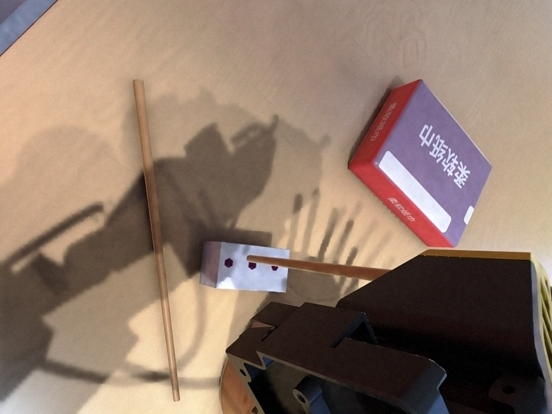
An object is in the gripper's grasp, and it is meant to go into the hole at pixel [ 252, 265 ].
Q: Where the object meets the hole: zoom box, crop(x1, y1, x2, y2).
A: crop(200, 220, 300, 320)
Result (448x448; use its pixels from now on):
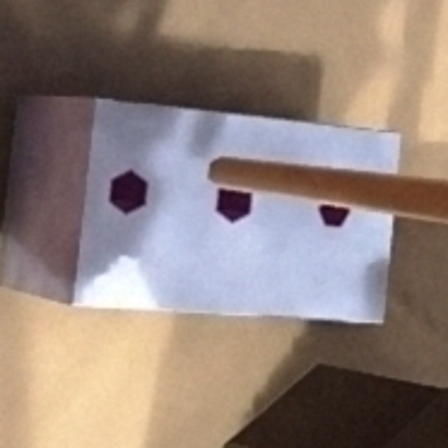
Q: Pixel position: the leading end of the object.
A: (220, 171)
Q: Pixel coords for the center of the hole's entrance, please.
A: (234, 201)
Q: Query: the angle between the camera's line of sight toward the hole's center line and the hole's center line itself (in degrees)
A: 27°
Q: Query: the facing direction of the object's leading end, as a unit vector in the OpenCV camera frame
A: [-0.56, 0.03, 0.83]
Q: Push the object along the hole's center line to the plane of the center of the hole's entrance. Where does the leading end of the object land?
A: (192, 168)
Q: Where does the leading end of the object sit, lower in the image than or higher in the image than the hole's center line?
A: Higher
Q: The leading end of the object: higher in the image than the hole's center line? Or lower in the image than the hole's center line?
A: Higher
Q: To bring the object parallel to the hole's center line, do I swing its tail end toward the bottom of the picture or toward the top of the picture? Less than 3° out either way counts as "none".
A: none
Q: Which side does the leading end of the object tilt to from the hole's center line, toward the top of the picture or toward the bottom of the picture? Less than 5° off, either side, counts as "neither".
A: neither
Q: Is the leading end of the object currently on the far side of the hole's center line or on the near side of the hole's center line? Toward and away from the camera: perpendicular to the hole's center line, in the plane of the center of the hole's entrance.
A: Near side
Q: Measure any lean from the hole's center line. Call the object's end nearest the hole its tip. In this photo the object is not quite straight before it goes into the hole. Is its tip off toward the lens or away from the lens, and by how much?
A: Toward the lens, 4°
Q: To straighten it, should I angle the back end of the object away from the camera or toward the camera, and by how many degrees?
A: Toward the camera, 4 degrees
